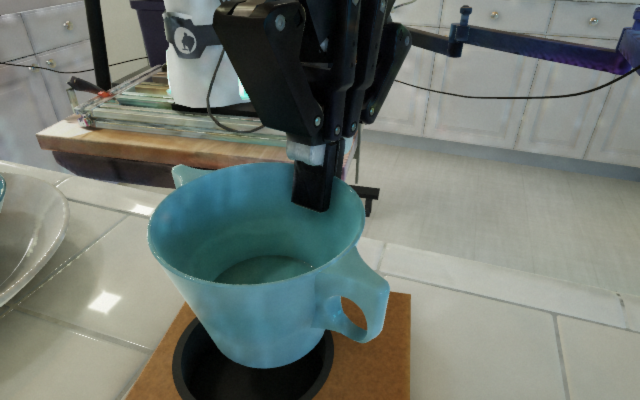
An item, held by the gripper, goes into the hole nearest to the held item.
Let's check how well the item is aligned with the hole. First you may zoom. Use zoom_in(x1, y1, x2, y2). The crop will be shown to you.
zoom_in(110, 110, 400, 400)
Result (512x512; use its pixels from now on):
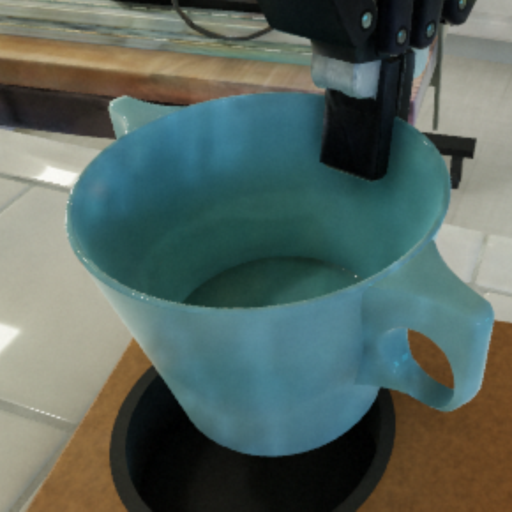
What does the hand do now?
Move the item 9.4 mm to the left and 15.1 mm nearer to the camera. Then push it straight in.
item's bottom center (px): (282, 372)
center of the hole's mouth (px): (255, 420)
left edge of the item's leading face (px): (182, 388)
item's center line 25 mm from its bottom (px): (276, 313)
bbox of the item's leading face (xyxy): [182, 303, 380, 459]
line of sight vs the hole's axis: 38°
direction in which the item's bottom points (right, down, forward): [0.01, 0.84, 0.54]
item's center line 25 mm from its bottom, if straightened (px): (278, 313)
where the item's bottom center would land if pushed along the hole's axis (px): (283, 375)
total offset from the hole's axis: 17.7 mm
